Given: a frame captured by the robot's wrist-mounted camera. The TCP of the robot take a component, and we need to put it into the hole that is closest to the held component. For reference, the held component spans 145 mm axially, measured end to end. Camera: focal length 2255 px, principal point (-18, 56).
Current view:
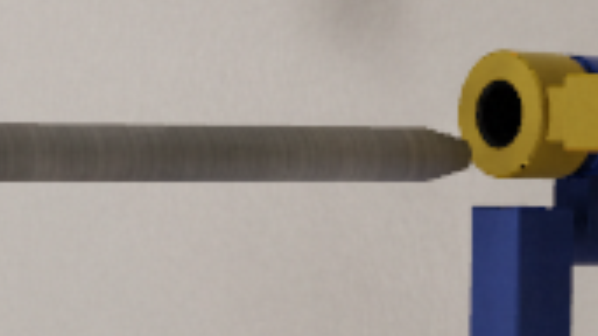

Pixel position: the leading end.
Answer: (463, 154)
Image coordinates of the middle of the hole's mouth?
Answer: (498, 114)
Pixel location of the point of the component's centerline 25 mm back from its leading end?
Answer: (261, 153)
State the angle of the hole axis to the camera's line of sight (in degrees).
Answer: 49
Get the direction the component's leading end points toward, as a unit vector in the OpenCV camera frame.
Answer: [0.93, 0.02, 0.37]
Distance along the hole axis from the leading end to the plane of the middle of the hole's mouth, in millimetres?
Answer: 2.7 mm
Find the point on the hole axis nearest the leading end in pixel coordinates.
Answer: (479, 113)
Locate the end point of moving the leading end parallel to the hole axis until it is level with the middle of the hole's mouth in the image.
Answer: (482, 155)
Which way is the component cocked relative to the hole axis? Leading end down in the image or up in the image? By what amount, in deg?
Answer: 1° up
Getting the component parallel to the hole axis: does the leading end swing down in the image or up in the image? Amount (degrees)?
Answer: 1° down
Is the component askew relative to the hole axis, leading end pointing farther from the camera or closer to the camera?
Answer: closer
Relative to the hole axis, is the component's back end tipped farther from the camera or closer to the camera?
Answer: farther
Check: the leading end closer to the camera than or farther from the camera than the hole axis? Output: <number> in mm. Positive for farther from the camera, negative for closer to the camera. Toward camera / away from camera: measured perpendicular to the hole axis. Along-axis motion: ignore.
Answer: 2.5
